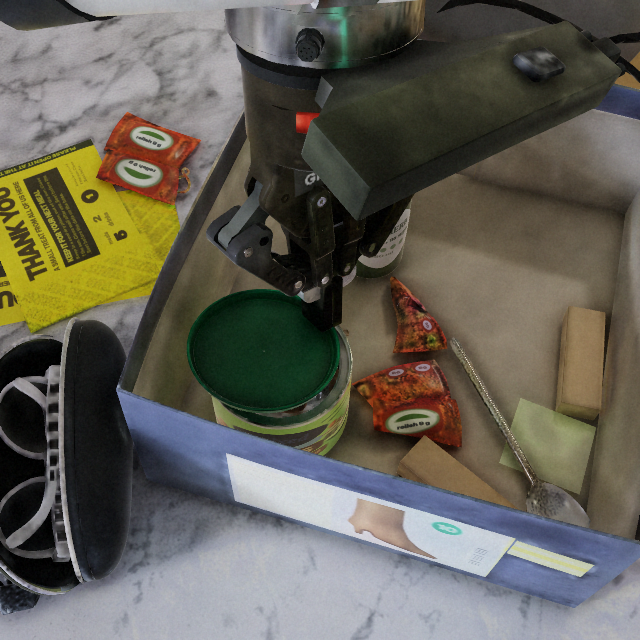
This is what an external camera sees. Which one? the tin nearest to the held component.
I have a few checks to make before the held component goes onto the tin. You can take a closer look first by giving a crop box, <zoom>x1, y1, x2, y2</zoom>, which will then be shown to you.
<zoom>80, 170, 410, 500</zoom>
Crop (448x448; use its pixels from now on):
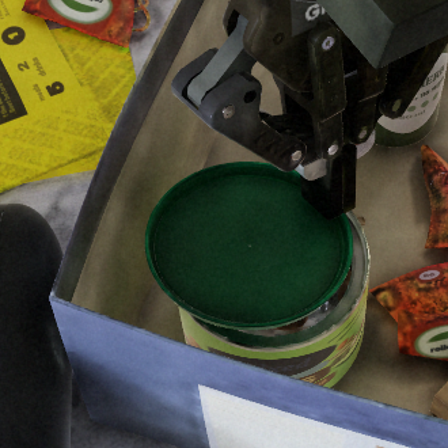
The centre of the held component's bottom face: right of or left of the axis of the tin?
left
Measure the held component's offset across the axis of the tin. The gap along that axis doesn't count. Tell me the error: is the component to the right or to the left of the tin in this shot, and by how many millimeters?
To the left, 8.9 millimeters
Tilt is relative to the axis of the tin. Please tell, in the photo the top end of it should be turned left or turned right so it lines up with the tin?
left
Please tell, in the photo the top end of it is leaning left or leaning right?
right
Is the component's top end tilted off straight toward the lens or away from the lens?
Away from the lens, 7 degrees.
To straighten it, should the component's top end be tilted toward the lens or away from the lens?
Toward the lens, 7 degrees.
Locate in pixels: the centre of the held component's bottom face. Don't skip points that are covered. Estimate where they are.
(249,247)
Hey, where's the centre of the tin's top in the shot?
(270,258)
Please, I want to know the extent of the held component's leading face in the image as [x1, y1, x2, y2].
[148, 172, 348, 331]
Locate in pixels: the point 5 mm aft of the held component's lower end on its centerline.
(249,240)
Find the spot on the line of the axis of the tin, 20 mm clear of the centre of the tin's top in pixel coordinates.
(269,234)
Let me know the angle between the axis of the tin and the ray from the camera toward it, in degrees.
29°
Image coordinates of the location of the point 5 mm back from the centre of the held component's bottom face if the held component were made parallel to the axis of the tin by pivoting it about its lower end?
(249,241)
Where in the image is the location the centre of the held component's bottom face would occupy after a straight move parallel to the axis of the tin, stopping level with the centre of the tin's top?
(250,258)
